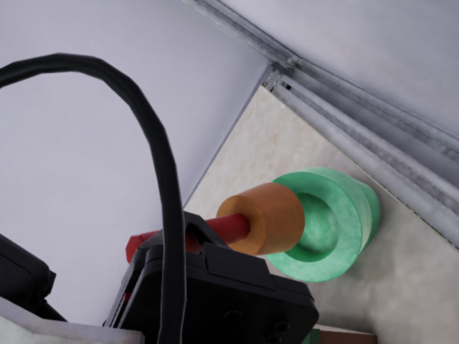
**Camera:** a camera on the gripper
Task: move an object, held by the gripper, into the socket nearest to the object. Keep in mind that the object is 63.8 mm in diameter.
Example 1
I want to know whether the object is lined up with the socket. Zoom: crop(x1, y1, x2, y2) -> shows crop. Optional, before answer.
crop(180, 80, 440, 340)
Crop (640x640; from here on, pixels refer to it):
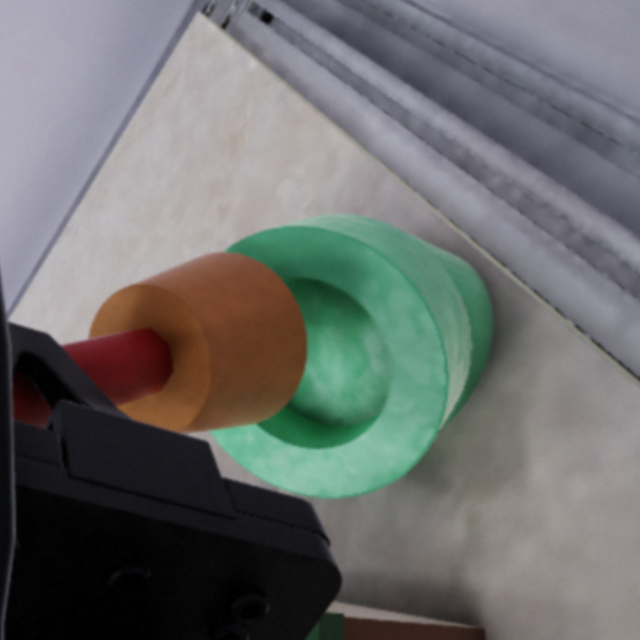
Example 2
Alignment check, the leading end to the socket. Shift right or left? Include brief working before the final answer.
Leading end at (226, 338), socket at (302, 363)
Gap along the axis ≈ 28.3 mm
Pushed straight in, it lands at (255, 322)
Its miss has a component of 47.7 px left
Scale that way ≈ 2.45 px/mm
Offset = 47.7 / 2.45 = 19.5 mm
Final answer: right
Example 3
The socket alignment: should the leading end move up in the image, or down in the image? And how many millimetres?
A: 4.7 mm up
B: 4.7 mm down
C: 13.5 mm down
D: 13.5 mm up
C
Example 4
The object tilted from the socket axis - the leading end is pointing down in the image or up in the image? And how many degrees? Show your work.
Leading end at (226, 338)
50 mm back along its center line: (149, 359)
If it were straight, that would be at (159, 373)
The difference has a component of 12.2 px up in the image
At about 3.07 px/mm, that's 12.2 / 3.07 = 4.0 mm
Its rear end leans asin(4.0 / 50) = 5° that way, so its leading end points down in the image
Final answer: 5° down
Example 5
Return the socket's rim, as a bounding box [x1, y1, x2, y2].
[222, 277, 391, 448]
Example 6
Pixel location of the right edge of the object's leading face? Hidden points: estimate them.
(307, 352)
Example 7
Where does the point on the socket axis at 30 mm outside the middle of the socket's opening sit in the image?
(273, 384)
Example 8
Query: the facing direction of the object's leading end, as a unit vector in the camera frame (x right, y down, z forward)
[0.59, -0.02, 0.80]
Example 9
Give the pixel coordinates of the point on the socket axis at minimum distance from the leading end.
(275, 383)
